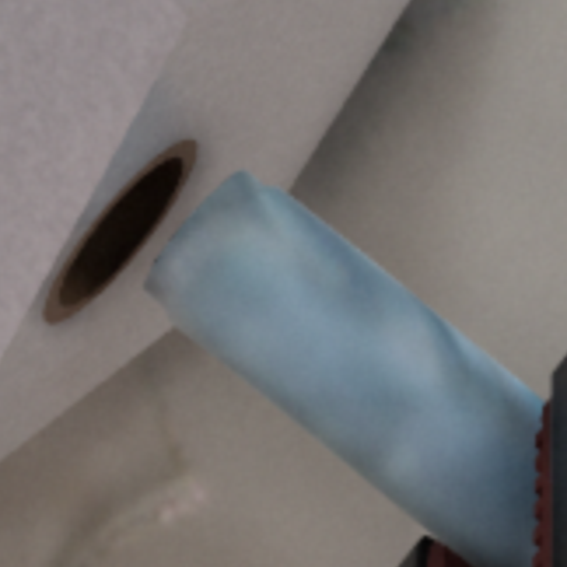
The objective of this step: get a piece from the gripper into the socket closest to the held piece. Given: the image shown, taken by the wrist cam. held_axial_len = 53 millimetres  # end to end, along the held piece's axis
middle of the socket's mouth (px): (121, 232)
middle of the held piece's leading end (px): (190, 227)
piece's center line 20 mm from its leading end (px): (365, 367)
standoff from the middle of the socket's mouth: 4.1 mm
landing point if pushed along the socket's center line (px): (154, 198)
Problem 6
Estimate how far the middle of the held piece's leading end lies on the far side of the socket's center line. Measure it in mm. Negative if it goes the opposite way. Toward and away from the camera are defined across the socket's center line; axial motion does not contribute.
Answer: 1.1
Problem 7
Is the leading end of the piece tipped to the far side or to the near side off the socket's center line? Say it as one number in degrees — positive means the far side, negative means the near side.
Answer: 0
